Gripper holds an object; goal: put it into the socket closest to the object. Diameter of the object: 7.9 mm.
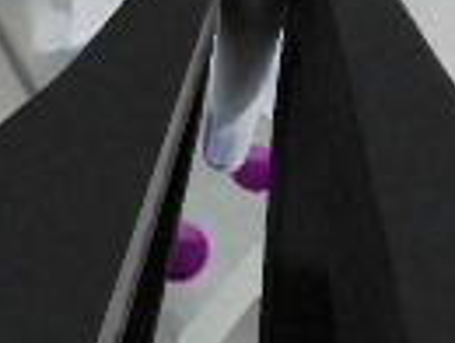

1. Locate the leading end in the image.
[224, 151]
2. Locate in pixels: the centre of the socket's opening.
[179, 250]
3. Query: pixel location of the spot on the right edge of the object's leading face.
[246, 154]
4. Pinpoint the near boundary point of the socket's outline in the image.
[174, 280]
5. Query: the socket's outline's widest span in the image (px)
58
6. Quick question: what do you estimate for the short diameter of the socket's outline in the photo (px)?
56
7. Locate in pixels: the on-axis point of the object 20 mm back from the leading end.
[234, 101]
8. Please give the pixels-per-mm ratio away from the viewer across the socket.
4.6
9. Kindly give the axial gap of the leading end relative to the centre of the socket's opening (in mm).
39.8
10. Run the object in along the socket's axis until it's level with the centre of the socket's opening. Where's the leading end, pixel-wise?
[206, 253]
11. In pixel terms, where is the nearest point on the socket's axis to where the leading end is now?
[191, 147]
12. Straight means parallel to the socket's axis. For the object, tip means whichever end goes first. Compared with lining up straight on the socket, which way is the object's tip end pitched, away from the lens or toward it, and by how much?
Away from the lens, 12°
